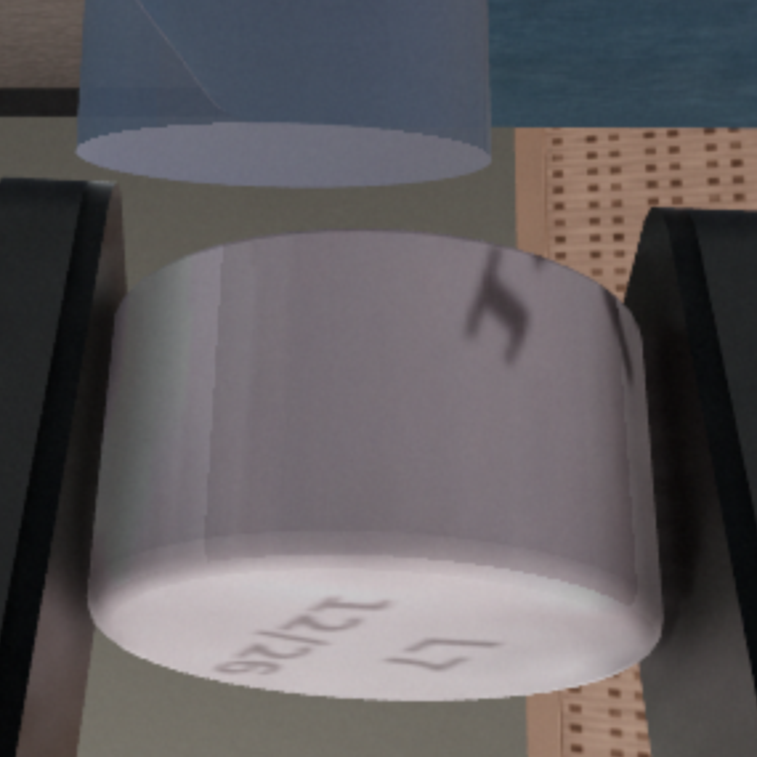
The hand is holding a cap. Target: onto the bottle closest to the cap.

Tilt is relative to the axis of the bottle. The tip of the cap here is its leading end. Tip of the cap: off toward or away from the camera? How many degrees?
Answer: Away, 19°
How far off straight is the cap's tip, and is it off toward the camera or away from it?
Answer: 19°, away from the camera
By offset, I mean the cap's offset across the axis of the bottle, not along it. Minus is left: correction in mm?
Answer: -5.9 mm
